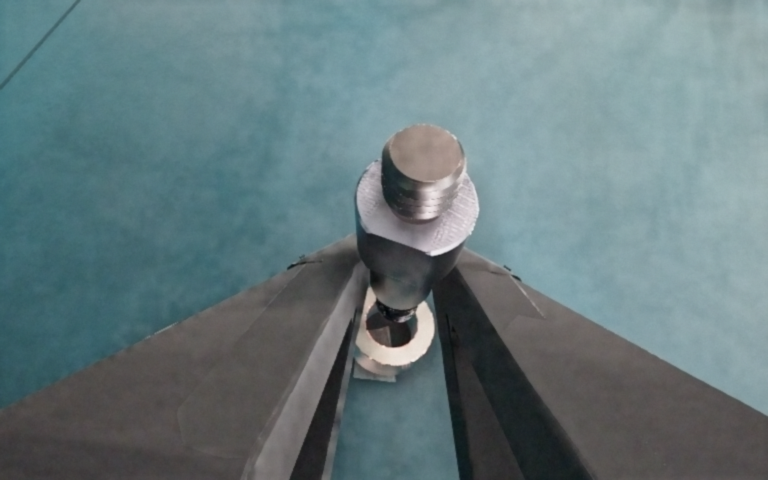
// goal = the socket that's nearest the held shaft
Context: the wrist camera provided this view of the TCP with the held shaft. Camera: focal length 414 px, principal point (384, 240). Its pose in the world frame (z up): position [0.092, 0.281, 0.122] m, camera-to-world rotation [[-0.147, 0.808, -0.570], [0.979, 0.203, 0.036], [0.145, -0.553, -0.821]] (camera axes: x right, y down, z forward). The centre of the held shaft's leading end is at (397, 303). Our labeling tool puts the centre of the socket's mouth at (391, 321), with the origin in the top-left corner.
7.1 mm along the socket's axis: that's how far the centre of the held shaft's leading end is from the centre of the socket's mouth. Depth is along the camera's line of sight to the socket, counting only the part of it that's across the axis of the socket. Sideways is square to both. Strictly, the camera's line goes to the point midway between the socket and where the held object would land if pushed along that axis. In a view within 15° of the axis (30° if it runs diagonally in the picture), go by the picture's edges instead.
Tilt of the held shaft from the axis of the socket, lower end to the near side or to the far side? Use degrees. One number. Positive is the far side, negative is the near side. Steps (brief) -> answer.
Lower end at (397, 303)
50 mm back along its center line: (414, 215)
If it were straight, that would be at (445, 184)
The difference has a component of 36.5 px to the near side
At about 4.3 px/mm, that's 36.5 / 4.3 = 8.5 mm
Its upper end leans asin(8.5 / 50) = 10° that way, so its lower end points to the far side
=> 10
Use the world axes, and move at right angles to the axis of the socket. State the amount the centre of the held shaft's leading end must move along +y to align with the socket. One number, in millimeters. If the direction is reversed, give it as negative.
0.0
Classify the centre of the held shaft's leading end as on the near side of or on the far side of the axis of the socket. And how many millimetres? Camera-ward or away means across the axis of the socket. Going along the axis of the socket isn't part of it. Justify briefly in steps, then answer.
Lower end at (397, 303), socket at (391, 321)
Gap along the axis ≈ 7.1 mm
Pushed straight in, it lands at (393, 314)
Its miss has a component of 7.7 px to the far side
Scale that way ≈ 3.16 px/mm
Offset = 7.7 / 3.16 = 2.4 mm
=> 2.4 mm to the far side
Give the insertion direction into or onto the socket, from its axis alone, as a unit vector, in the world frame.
[0.00, 0.00, -1.00]
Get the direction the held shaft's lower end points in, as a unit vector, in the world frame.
[-0.15, 0.09, -0.98]
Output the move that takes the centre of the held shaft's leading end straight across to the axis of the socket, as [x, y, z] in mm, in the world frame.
[2.5, 0.0, 0.0]
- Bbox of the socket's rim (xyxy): [365, 297, 417, 347]
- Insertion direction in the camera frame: [-0.15, 0.55, 0.82]
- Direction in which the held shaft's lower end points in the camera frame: [-0.03, 0.44, 0.90]
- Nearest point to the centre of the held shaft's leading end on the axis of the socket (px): (396, 311)
